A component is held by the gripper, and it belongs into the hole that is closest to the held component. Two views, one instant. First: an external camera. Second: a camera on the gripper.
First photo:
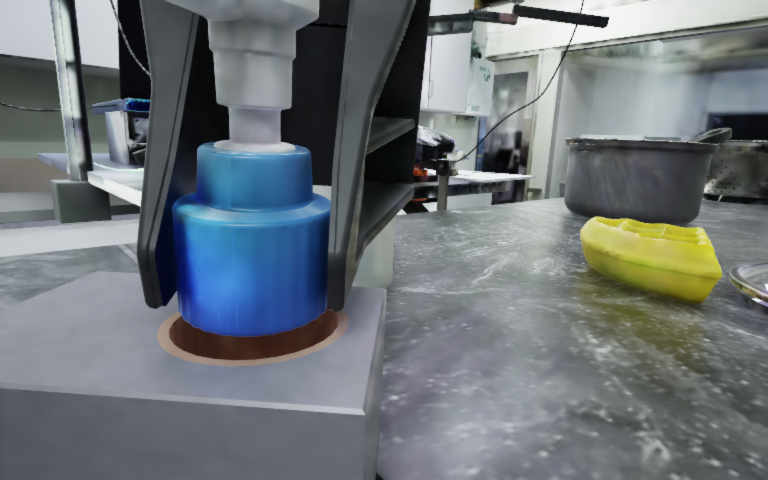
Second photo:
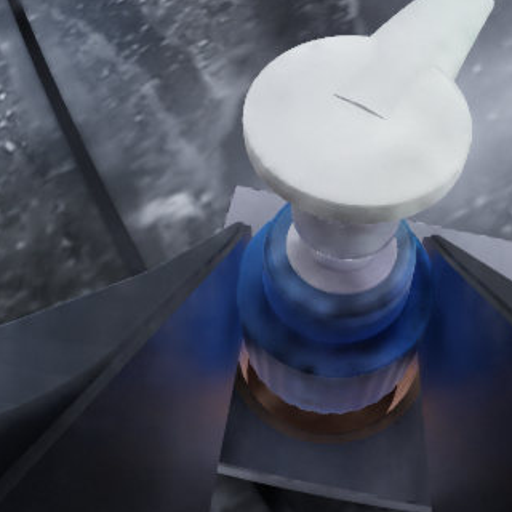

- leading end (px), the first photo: (258,300)
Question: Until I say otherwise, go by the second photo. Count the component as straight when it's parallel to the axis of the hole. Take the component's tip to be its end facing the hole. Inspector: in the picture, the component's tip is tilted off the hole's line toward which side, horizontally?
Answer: Right
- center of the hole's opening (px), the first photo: (258,321)
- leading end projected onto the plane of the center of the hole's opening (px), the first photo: (259,321)
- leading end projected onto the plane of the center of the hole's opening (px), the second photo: (329,340)
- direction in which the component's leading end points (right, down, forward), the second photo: [-0.04, 0.57, 0.82]
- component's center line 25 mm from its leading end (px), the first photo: (255,182)
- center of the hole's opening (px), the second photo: (330,342)
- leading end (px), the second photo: (330,333)
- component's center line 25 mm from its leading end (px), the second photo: (339,266)
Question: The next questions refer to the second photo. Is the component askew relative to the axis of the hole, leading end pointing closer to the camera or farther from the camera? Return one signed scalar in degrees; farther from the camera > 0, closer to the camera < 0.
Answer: -6
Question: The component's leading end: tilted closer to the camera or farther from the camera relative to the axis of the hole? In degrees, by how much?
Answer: 6 degrees closer
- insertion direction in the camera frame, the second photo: [-0.06, 0.48, 0.87]
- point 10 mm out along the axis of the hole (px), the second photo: (333,326)
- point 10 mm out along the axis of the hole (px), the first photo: (257,276)
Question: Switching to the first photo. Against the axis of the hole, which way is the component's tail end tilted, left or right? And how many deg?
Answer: 0 degrees
